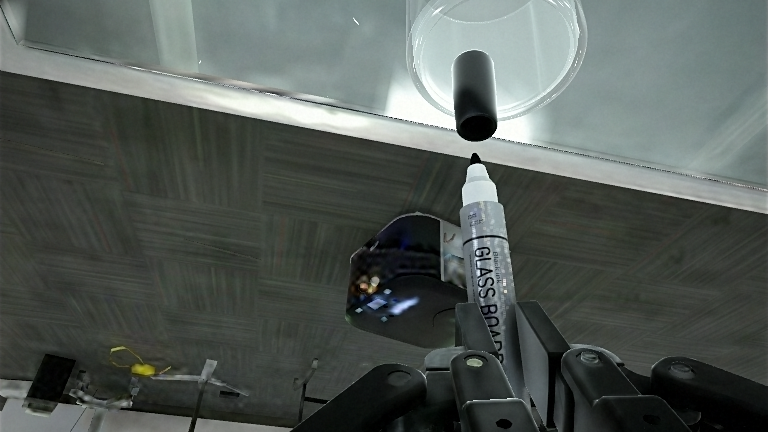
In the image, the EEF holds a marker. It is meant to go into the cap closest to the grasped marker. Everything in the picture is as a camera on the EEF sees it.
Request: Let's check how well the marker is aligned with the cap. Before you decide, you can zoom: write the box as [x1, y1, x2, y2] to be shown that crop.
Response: [420, 80, 540, 200]
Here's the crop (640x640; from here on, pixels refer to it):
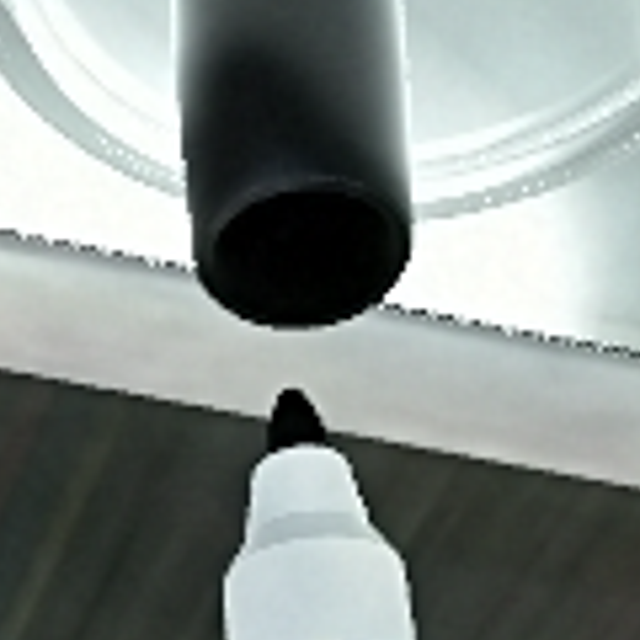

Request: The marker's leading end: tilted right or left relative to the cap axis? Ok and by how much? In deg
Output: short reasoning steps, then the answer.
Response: Leading end at (290,391)
10 mm back along its center line: (305,513)
If it were straight, that would be at (298,498)
The difference has a component of 6.1 px right
At about 14.57 px/mm, that's 6.1 / 14.57 = 0.4 mm
Its tail end leans asin(0.4 / 10) = 2° that way, so its leading end points left
So: 2 degrees left

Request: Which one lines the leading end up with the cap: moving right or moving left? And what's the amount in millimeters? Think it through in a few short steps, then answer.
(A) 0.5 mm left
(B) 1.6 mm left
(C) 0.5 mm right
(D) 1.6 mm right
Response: Leading end at (290,391), cap at (303,256)
Gap along the axis ≈ 11.7 mm
Pushed straight in, it lands at (283,275)
Its miss has a component of 21.5 px left
Scale that way ≈ 13.79 px/mm
Offset = 21.5 / 13.79 = 1.6 mm
So: D

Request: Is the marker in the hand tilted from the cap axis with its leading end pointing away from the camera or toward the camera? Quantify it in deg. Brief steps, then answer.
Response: Leading end at (290,391)
10 mm back along its center line: (305,513)
If it were straight, that would be at (298,498)
The difference has a component of 18.1 px away from the camera
At about 9.24 px/mm, that's 18.1 / 9.24 = 2.0 mm
Its tail end leans asin(2.0 / 10) = 12° that way, so its leading end points toward the camera
So: 12 degrees toward
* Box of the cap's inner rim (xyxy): [211, 188, 395, 320]
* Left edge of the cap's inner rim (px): (211,266)
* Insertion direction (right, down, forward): [0.05, -0.81, 0.58]
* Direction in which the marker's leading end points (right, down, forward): [-0.03, -0.91, 0.42]
